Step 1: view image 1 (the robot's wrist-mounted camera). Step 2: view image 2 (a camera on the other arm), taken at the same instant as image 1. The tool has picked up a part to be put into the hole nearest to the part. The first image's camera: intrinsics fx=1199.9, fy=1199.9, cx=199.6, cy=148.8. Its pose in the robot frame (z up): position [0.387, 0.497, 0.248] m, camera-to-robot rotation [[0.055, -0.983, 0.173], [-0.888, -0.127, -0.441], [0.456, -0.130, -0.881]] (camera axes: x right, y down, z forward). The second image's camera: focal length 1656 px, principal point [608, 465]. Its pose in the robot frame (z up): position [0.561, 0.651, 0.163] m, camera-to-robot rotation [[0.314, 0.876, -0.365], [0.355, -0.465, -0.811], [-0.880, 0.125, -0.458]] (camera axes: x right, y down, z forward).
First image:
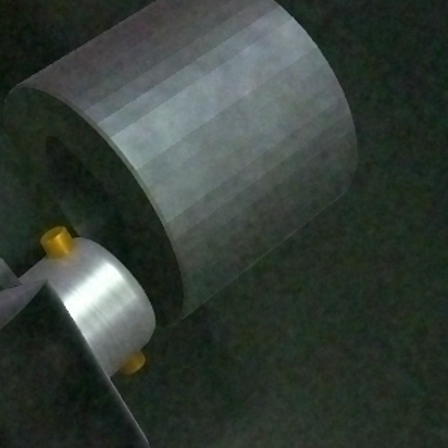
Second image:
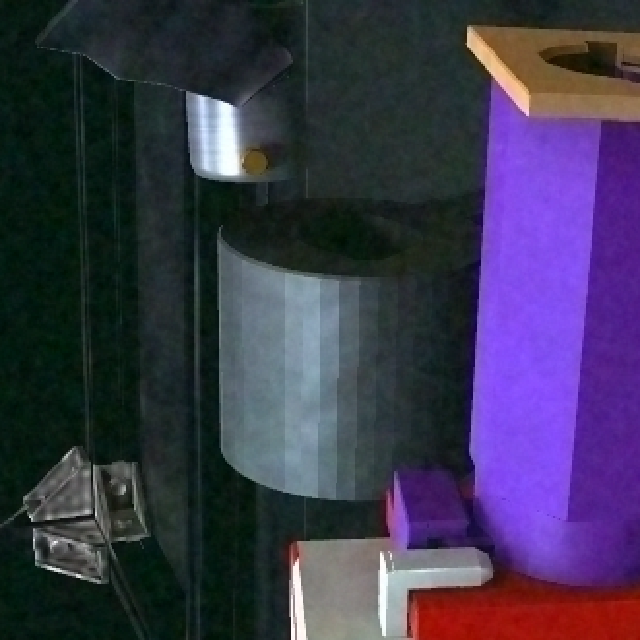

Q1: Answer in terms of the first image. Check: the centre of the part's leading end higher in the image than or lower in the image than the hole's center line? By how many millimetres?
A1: 12 mm lower
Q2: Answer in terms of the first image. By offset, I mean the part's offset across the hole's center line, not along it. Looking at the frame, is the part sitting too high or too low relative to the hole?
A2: Too low
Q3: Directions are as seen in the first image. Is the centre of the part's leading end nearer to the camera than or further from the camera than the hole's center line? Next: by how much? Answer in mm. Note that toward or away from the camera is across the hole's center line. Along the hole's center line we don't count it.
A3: 14 mm nearer
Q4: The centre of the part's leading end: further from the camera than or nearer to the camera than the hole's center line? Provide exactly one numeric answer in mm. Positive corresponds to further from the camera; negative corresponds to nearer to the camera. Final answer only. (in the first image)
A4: -14
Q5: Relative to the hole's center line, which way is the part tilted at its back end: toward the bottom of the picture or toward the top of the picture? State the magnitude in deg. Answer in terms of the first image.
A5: 5 degrees down
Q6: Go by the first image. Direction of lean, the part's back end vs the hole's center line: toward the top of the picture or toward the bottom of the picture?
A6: Down
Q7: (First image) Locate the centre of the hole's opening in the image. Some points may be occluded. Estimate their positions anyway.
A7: [88, 210]
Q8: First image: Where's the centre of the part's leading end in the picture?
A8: [113, 284]
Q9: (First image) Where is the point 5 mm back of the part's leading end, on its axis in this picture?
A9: [89, 306]
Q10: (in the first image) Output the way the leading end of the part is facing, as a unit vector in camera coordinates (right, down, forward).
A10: [0.68, -0.57, 0.46]
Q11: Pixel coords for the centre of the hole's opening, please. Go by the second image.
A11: [358, 234]
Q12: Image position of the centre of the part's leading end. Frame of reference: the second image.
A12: [250, 172]
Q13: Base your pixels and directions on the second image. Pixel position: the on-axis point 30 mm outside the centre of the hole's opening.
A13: [362, 56]
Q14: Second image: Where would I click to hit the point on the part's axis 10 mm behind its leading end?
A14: [247, 112]
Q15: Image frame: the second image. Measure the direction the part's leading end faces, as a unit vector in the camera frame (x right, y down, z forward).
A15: [-0.03, 0.93, 0.36]
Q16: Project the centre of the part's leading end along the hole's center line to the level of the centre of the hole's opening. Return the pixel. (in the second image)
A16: [250, 224]
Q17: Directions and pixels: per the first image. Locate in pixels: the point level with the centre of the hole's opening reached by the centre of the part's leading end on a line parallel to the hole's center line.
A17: [158, 251]
